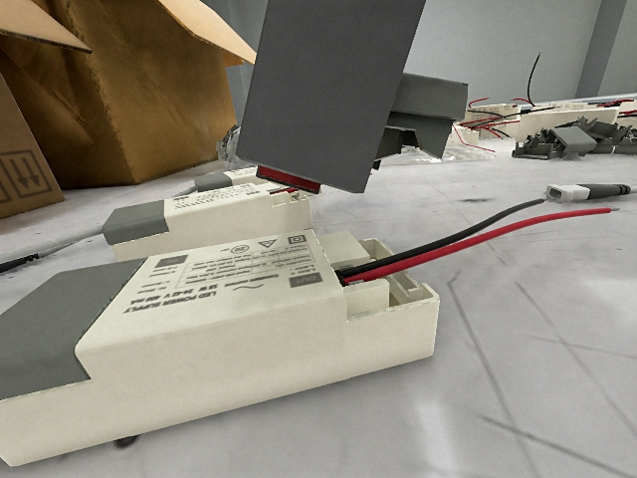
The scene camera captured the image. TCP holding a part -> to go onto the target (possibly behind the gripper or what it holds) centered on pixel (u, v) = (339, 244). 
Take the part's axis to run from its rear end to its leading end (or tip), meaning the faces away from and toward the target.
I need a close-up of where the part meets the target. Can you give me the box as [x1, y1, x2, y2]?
[250, 80, 480, 310]
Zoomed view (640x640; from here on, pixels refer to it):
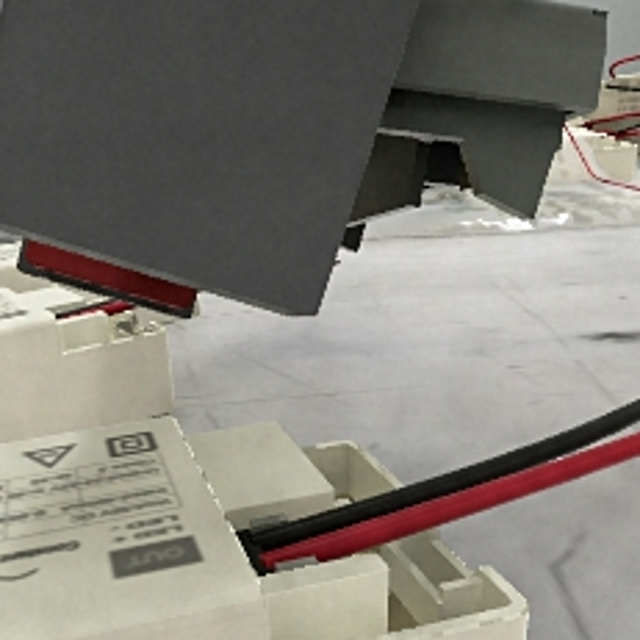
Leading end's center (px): (328, 238)
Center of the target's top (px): (249, 459)
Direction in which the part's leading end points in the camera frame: [-0.06, 0.98, 0.17]
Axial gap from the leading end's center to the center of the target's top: 23 mm
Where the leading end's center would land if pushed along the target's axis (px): (331, 440)

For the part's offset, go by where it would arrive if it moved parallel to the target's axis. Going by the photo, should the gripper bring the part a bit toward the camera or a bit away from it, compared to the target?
A bit toward the camera, 4 mm.

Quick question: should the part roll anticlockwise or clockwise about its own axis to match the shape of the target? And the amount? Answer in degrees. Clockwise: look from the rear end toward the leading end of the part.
Anticlockwise, 1.0°

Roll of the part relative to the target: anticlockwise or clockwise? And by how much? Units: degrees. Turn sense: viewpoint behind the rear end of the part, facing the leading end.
Clockwise, 1.0°

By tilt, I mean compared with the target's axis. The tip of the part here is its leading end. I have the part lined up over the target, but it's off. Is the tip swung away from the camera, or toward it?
Toward the camera.

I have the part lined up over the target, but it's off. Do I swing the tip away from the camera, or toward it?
Away from the camera.

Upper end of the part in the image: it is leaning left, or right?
right

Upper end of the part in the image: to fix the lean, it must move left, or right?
left
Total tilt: 17.4°
